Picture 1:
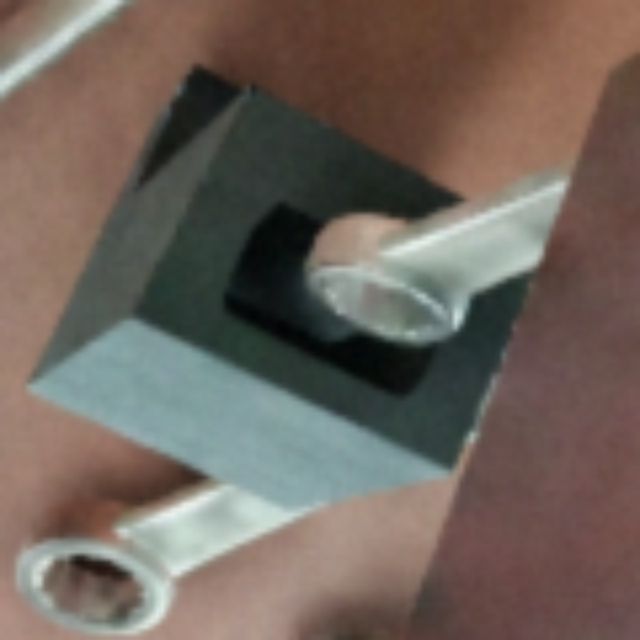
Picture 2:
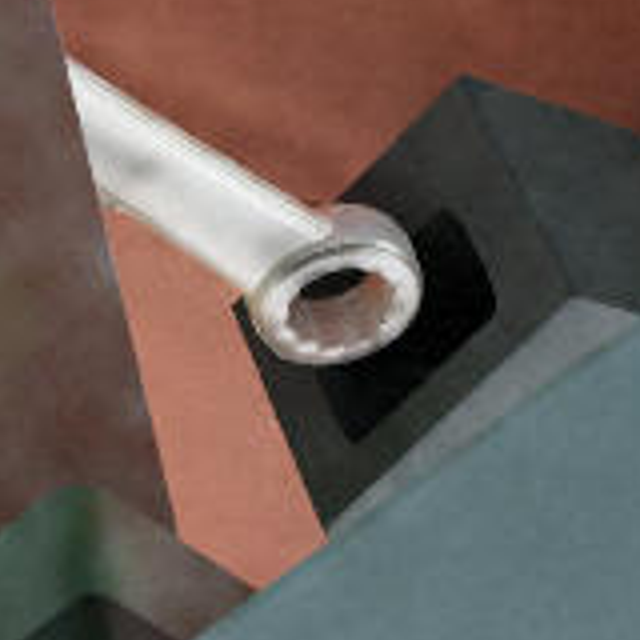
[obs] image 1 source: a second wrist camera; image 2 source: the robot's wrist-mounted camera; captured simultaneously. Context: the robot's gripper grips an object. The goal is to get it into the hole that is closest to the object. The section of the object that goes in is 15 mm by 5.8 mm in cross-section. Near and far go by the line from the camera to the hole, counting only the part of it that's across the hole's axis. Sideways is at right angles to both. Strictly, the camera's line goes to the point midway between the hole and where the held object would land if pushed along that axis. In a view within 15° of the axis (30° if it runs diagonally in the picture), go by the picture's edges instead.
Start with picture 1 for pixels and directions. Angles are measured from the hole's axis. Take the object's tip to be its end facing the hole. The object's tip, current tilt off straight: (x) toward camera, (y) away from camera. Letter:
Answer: x
